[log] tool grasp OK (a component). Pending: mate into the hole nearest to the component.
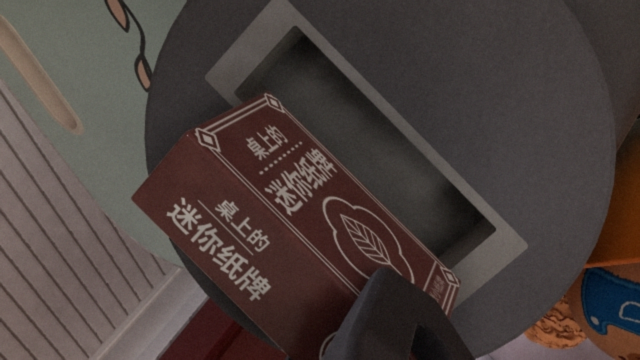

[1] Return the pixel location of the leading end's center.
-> (338, 211)
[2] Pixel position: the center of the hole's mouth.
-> (362, 159)
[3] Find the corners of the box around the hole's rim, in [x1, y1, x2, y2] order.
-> [232, 24, 497, 289]
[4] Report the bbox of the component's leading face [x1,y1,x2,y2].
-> [219, 89, 462, 329]
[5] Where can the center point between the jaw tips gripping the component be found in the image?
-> (368, 317)
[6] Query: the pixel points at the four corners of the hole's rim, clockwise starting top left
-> (295, 24), (497, 229), (427, 289), (232, 92)
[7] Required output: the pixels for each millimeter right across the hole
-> 4.3
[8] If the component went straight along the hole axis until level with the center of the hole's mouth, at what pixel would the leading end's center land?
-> (340, 208)
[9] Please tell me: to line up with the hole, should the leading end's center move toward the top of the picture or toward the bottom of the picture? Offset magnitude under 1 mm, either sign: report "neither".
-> up
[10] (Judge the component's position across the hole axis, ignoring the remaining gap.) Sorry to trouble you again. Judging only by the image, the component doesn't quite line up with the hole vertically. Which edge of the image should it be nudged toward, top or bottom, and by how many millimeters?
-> Top, 12.0 mm
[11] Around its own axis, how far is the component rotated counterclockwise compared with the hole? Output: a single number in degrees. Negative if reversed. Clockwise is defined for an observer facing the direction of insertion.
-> 1.0
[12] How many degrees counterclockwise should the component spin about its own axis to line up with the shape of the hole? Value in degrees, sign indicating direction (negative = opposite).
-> -1.0
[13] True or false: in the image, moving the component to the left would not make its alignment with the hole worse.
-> False
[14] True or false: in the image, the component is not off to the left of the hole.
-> False
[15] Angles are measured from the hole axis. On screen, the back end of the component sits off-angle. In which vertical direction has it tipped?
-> Down
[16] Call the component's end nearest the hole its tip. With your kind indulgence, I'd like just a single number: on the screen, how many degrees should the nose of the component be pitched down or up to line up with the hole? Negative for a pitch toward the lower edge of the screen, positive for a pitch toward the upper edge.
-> -2.8°
